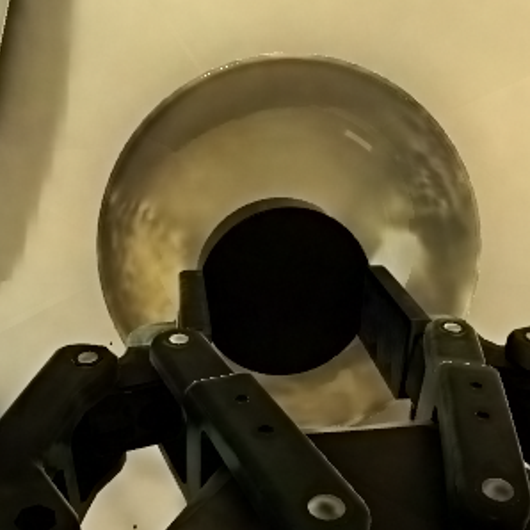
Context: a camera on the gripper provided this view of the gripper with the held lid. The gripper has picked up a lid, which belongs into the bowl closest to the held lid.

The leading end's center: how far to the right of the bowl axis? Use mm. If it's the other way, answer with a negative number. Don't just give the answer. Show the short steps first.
Leading end at (278, 279), bowl at (295, 256)
Gap along the axis ≈ 33.9 mm
Pushed straight in, it lands at (271, 255)
Its miss has a component of 24.2 px left
Scale that way ≈ 2.84 px/mm
Offset = 24.2 / 2.84 = 8.5 mm
So: -8.5

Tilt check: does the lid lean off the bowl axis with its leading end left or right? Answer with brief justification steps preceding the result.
Leading end at (278, 279)
10 mm back along its center line: (284, 290)
If it were straight, that would be at (280, 287)
The difference has a component of 3.7 px right
At about 3.55 px/mm, that's 3.7 / 3.55 = 1.0 mm
Its rear end leans asin(1.0 / 10) = 6° that way, so its leading end points left
So: Left

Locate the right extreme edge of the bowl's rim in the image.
(476, 264)

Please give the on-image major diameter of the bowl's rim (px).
372

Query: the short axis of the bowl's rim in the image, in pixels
367

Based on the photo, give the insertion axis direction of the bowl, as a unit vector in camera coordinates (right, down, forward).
[0.10, -0.29, 0.95]

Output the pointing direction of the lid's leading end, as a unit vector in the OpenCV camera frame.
[-0.01, -0.36, 0.93]
